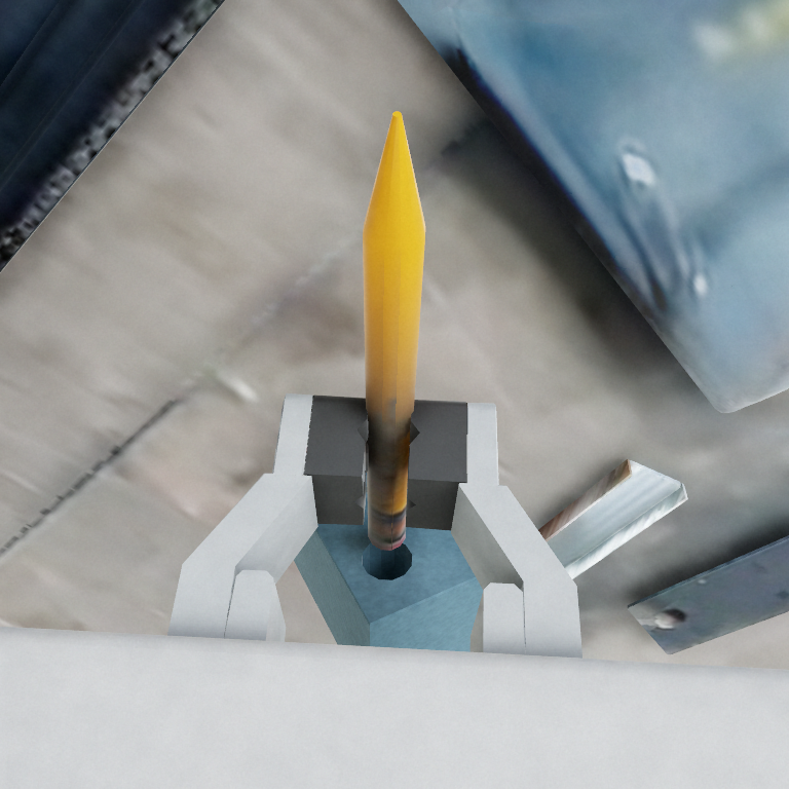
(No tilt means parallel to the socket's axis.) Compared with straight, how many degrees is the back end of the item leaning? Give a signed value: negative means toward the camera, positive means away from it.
-13°
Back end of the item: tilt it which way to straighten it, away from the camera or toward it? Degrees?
Away from the camera, 13°
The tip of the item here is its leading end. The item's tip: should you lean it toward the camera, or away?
toward
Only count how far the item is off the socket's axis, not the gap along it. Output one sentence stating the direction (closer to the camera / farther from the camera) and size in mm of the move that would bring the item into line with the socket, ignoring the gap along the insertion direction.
Move it 3.6 mm closer to the camera.
